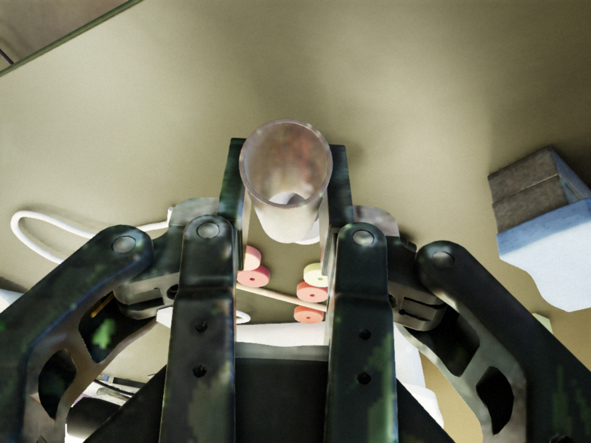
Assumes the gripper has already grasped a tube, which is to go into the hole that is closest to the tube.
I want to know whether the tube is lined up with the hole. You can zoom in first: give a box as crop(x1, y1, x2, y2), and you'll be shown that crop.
crop(210, 140, 380, 310)
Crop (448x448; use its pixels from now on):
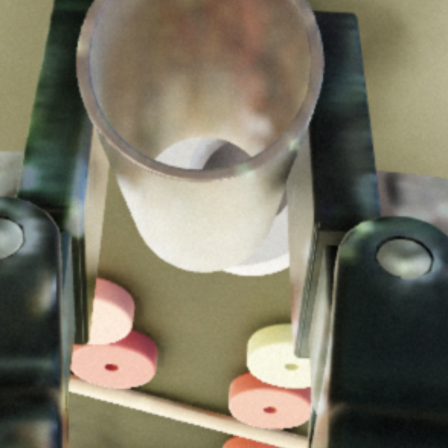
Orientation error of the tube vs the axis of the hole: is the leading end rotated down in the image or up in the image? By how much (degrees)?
Down, 2.6°
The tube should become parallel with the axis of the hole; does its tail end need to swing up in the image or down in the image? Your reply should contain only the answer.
Down
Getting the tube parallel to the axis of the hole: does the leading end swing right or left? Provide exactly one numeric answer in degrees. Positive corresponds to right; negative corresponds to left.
5.3
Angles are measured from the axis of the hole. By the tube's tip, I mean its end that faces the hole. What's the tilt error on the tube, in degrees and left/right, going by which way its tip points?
5.3° left
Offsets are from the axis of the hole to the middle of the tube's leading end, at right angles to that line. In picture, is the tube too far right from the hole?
Yes
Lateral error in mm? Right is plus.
0.6 mm
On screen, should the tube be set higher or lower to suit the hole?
higher
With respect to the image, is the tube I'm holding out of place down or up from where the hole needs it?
down
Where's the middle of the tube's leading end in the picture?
[204, 200]
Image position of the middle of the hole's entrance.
[241, 175]
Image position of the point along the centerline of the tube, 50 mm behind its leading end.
[202, 140]
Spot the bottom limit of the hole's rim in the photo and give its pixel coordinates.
[242, 229]
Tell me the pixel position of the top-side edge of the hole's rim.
[241, 121]
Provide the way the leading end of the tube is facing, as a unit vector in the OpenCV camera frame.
[-0.01, 0.14, 0.99]
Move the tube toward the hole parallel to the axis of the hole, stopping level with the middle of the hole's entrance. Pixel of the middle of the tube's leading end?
[244, 245]
